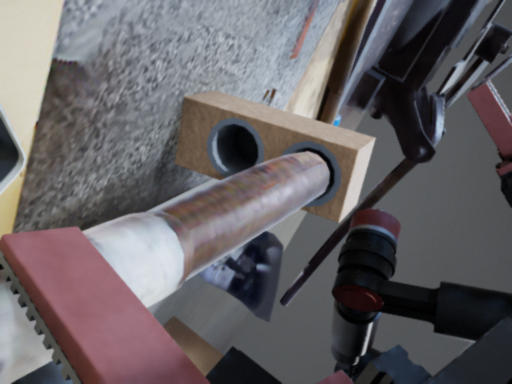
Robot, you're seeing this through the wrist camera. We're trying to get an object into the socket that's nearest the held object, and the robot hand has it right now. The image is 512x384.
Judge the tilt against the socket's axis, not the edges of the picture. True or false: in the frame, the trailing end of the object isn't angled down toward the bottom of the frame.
True

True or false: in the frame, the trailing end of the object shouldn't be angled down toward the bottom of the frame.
False

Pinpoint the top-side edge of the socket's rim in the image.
(309, 147)

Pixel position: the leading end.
(307, 175)

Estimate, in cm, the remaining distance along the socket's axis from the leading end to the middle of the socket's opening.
0.23 cm

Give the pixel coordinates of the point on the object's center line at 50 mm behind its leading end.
(265, 194)

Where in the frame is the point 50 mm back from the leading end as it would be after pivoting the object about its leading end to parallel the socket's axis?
(269, 200)

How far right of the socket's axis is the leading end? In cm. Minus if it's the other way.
+0.01

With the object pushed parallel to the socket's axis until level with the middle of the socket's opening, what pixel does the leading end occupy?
(308, 174)

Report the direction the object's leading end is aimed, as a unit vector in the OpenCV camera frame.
[0.45, -0.20, 0.87]

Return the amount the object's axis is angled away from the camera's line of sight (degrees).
24 deg

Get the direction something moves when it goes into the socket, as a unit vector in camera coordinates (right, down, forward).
[0.42, -0.26, 0.87]

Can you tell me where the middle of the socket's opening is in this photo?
(308, 174)
